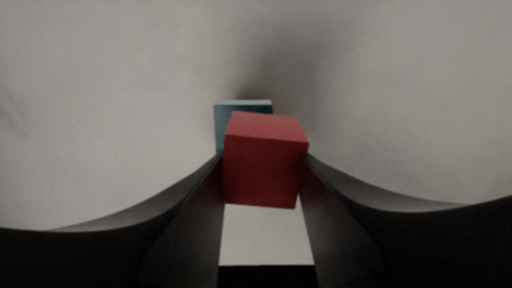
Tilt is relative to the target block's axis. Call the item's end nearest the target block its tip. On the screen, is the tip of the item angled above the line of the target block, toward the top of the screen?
Yes
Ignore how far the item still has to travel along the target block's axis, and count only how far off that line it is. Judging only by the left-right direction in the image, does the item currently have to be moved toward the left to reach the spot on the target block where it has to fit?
Yes
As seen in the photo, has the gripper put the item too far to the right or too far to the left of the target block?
It has put it too far to the right.
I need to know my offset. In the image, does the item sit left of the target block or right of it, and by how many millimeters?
Right of it, 11.9 mm
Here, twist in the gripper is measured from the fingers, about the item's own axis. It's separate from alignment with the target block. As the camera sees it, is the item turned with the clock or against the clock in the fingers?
with
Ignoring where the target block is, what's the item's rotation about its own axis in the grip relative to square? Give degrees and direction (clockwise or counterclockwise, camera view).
10° clockwise
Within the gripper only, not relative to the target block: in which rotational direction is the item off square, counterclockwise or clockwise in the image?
Clockwise
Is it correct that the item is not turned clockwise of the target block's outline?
No
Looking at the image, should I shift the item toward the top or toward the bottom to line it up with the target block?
Shift it toward the top of the image.
